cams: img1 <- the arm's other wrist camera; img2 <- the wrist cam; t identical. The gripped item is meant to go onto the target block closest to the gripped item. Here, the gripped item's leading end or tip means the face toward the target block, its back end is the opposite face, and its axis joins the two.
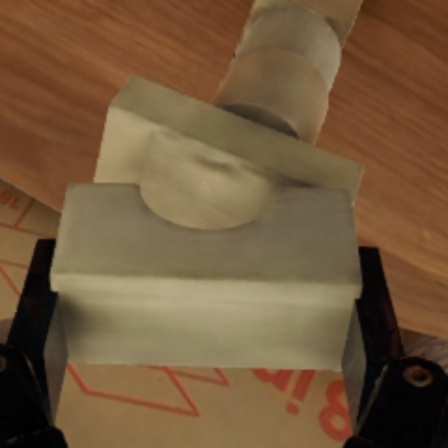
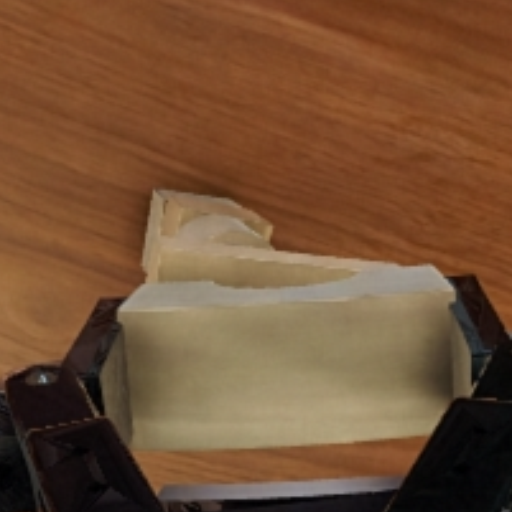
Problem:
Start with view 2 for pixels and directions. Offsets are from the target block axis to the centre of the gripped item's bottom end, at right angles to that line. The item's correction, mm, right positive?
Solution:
1.7 mm
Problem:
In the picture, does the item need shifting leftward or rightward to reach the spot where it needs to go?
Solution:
It needs shifting rightward.
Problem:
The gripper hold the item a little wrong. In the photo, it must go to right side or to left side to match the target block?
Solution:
Right side
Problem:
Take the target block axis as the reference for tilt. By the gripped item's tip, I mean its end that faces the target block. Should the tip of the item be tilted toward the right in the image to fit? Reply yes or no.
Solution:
no
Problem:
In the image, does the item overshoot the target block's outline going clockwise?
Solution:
No.
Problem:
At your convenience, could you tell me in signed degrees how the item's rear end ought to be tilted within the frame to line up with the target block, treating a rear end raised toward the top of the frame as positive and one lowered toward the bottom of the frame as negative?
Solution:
-4°
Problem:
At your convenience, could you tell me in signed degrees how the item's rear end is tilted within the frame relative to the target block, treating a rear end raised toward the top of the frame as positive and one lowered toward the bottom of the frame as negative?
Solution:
+4°
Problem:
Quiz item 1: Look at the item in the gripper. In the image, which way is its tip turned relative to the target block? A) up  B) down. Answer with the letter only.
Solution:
B
